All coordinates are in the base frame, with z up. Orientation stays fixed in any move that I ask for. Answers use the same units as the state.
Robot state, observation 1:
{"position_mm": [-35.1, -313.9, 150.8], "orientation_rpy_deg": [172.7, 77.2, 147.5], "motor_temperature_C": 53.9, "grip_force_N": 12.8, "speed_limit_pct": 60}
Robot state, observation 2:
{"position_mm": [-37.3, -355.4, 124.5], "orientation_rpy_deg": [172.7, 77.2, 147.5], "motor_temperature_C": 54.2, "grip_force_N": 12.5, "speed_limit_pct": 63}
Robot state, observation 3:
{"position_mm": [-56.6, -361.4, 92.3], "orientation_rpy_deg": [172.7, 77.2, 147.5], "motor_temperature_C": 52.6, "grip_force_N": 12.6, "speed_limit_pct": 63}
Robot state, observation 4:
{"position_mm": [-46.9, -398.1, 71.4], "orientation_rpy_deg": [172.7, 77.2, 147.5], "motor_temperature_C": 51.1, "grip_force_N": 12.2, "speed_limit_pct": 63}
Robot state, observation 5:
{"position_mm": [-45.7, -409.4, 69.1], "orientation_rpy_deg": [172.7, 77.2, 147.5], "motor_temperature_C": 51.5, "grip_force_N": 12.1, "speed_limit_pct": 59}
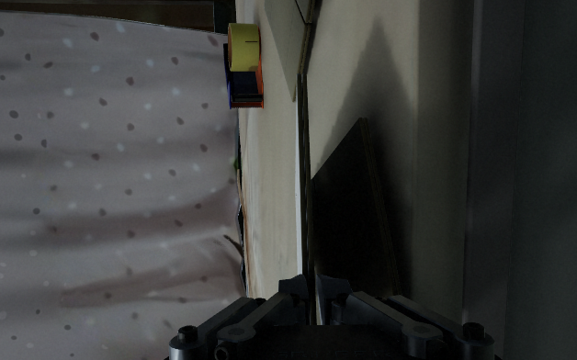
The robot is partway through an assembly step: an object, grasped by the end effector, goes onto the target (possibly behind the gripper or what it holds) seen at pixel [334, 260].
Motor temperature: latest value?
51.5 C

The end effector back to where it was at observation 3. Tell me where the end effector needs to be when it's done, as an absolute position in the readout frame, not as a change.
[-56.6, -361.4, 92.3]
